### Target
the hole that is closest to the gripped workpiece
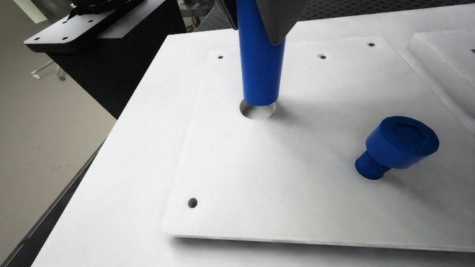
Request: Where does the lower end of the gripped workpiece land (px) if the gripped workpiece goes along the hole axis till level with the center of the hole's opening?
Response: (260, 104)
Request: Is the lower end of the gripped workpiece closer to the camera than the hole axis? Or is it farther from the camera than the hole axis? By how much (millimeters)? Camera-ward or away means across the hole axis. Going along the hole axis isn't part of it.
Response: 1.1 mm farther
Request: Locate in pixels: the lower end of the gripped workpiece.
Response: (260, 94)
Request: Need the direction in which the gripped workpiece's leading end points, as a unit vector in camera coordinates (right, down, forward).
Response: [0.09, 0.61, 0.78]
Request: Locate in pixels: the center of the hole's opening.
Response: (257, 105)
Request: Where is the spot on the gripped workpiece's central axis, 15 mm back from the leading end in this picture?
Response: (261, 64)
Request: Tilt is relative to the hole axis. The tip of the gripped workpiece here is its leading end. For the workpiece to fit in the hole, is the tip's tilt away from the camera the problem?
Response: No
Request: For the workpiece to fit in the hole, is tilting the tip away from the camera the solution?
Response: Yes
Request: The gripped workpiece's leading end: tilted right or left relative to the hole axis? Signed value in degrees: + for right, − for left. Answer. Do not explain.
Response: -2
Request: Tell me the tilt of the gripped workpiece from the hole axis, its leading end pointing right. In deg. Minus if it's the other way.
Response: -2
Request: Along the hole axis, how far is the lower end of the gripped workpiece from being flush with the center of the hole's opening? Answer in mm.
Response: 5.8 mm
